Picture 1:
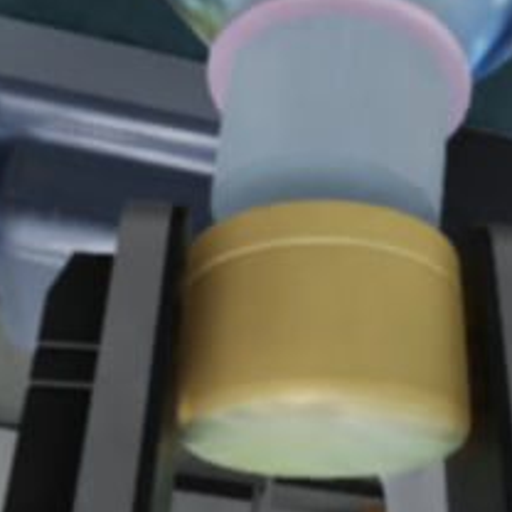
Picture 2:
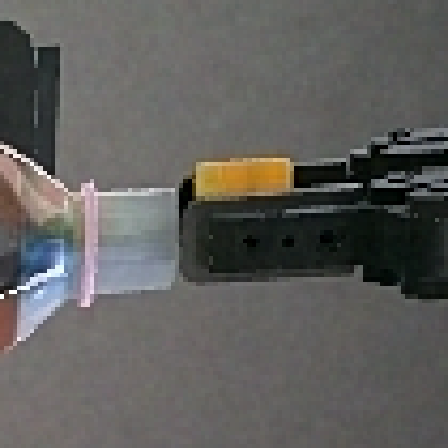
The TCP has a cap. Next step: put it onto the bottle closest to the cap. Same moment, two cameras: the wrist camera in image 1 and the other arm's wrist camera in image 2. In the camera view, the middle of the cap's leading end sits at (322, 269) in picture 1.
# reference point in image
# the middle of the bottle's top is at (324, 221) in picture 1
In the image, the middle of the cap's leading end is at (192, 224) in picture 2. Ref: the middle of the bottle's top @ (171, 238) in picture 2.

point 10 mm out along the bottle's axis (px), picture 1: (315, 296)
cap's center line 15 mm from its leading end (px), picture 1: (321, 390)
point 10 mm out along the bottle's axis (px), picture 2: (214, 235)
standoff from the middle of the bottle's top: 4.6 mm
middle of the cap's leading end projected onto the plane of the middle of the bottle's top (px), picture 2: (172, 226)
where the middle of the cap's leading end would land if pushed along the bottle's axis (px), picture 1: (325, 236)
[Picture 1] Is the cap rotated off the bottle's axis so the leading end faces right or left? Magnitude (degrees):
6° left
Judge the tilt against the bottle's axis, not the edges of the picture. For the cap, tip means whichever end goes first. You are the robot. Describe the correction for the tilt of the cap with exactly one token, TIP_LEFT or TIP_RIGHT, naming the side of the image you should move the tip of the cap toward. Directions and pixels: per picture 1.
TIP_RIGHT
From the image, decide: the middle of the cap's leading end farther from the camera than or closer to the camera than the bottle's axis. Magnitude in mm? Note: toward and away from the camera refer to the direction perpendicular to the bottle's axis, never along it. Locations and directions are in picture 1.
3.4 mm farther
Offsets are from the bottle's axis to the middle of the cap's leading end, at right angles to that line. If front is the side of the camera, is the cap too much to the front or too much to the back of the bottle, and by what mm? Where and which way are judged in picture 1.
Too much to the back, 3.4 mm.
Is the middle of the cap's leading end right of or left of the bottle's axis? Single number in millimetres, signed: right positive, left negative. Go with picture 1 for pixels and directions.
0.4
